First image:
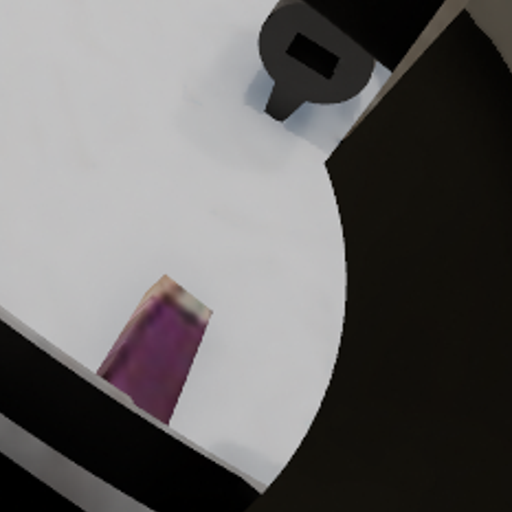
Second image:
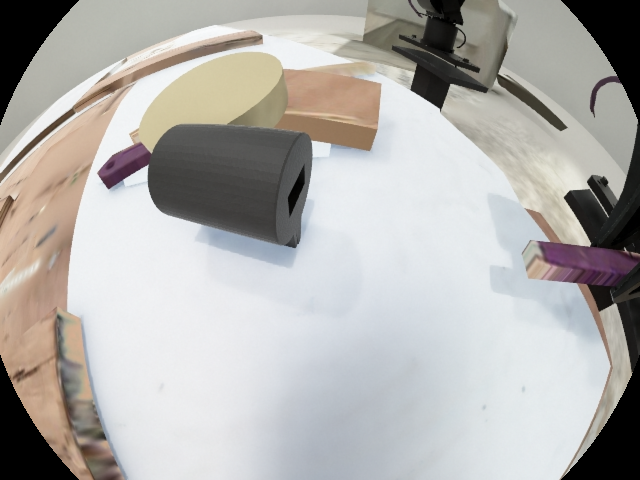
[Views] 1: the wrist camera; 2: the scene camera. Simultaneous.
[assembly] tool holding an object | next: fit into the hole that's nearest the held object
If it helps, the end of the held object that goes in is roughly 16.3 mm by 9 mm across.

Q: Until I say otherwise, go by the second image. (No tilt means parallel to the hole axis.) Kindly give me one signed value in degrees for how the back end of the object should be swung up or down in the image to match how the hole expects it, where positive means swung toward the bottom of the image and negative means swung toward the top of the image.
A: +9.2°
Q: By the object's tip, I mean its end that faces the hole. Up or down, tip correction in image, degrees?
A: Up 9.2°
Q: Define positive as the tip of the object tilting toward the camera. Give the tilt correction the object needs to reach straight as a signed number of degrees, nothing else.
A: 8.0
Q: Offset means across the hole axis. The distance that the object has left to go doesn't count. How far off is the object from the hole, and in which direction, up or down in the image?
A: 2 mm down
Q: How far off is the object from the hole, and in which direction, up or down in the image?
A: 2 mm down
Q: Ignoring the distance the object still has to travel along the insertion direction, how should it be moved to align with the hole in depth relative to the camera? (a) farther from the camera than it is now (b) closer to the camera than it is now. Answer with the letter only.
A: b
